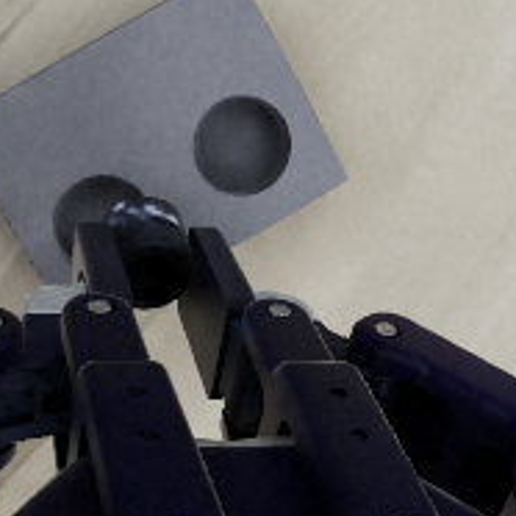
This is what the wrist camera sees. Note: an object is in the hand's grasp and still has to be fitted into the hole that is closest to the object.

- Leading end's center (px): (141, 232)
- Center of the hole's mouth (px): (102, 225)
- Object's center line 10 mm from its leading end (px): (146, 259)
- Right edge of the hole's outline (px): (153, 226)
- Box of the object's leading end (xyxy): [98, 196, 184, 265]
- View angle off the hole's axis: 9 degrees
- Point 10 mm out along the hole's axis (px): (103, 231)
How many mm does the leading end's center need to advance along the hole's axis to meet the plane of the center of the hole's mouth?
Hard to tell when looking along the axis: roughly 0 to 21 mm. A look from the side would settle it.
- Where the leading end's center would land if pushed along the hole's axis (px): (136, 222)
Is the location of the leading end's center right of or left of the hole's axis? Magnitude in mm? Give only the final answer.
8.6 mm right
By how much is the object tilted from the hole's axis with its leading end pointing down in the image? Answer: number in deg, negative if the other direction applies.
-27
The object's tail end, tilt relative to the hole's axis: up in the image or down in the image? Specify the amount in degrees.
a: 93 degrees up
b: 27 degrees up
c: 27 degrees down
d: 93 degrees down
c
